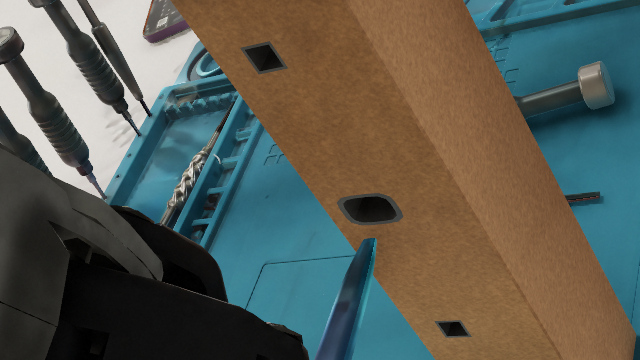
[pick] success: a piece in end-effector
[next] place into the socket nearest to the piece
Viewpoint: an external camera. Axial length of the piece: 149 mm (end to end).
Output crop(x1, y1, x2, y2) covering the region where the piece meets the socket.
crop(280, 160, 480, 360)
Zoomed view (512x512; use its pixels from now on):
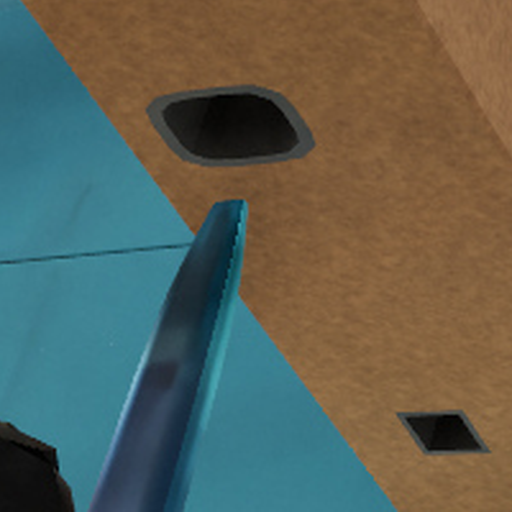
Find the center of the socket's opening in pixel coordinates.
(229, 127)
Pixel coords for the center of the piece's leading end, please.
(231, 204)
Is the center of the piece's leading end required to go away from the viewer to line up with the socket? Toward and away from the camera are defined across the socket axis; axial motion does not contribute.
no
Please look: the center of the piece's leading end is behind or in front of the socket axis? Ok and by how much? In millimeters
1 mm behind
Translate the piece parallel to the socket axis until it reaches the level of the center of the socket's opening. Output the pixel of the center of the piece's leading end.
(251, 144)
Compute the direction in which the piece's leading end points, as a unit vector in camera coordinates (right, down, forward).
[0.28, -0.76, 0.58]
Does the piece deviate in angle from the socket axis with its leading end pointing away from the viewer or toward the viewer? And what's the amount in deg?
1° toward
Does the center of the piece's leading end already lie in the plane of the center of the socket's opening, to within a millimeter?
no
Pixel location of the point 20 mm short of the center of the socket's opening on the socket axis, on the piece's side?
(170, 298)
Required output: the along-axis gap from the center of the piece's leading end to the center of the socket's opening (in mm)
7
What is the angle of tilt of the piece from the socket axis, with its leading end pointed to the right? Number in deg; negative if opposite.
-1
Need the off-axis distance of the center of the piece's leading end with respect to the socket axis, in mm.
3
